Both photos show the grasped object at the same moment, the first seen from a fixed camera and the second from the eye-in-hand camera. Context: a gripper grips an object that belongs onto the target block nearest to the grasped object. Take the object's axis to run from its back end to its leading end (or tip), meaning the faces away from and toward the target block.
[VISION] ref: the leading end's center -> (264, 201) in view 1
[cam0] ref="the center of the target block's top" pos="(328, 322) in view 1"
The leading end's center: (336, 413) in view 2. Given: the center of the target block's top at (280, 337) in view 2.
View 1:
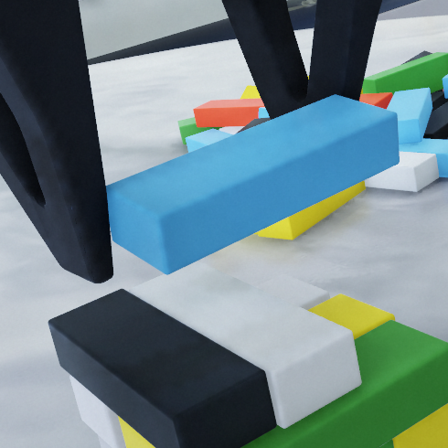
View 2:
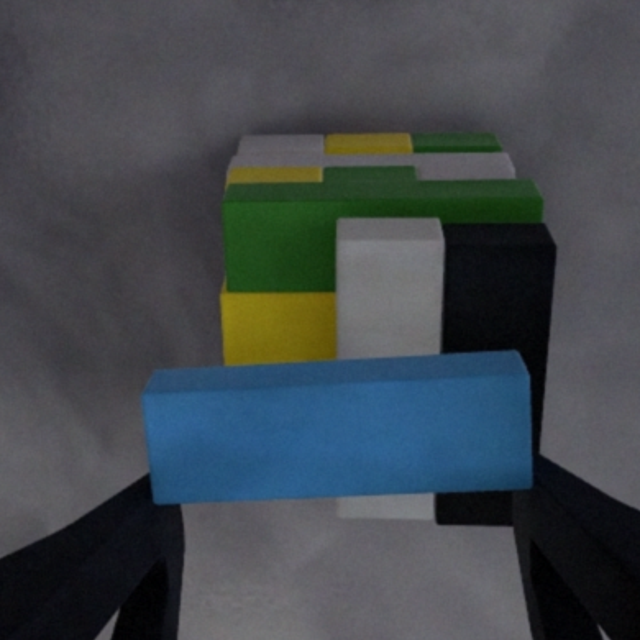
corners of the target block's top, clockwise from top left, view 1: (260, 332), (339, 291), (397, 313), (314, 359)
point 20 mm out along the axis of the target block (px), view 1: (309, 224)
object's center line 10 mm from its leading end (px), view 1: (257, 148)
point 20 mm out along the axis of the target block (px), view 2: (271, 397)
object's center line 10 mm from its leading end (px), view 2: (335, 441)
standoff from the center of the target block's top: 29 mm
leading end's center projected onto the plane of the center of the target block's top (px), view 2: (338, 324)
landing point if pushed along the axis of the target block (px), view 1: (294, 349)
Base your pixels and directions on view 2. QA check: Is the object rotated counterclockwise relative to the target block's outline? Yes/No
Yes
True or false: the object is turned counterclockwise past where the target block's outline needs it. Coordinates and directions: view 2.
True
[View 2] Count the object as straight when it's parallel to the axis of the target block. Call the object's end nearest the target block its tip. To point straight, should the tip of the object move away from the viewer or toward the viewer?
toward
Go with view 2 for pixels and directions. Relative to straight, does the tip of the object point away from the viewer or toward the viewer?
away
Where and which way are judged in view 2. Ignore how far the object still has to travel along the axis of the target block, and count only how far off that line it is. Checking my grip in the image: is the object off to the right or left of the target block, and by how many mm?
Right, 10 mm
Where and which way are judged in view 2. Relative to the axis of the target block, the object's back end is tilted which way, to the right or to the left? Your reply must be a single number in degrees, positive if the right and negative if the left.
-1
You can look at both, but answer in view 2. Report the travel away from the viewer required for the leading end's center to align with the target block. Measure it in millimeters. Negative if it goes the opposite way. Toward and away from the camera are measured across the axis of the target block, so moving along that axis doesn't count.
3
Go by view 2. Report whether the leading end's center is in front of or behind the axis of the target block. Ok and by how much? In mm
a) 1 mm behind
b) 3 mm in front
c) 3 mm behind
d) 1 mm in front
b
